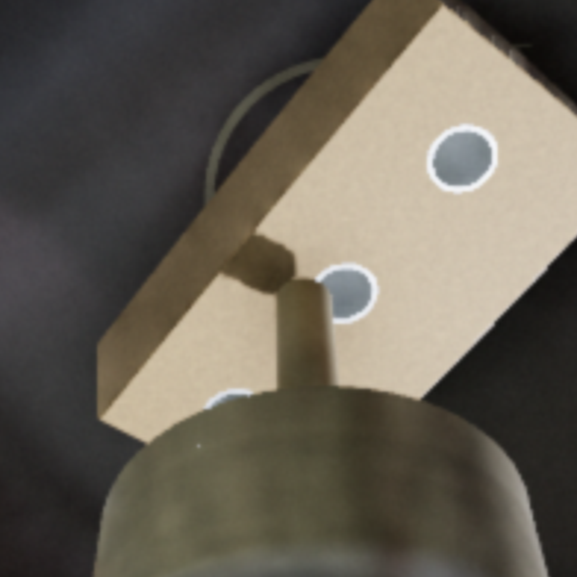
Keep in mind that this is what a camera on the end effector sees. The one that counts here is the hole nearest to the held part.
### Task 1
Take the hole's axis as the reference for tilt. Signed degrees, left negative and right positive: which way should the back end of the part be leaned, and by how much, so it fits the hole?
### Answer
+8°
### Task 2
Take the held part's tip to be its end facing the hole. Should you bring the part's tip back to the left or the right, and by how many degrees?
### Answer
The left, 8°
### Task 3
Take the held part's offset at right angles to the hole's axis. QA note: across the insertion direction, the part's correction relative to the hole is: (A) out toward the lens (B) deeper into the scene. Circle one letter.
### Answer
B
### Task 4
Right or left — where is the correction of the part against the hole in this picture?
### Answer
Right
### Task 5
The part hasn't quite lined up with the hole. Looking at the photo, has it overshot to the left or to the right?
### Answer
It has overshot to the left.
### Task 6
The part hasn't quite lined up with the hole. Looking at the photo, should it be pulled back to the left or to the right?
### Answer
It should be pulled back to the right.
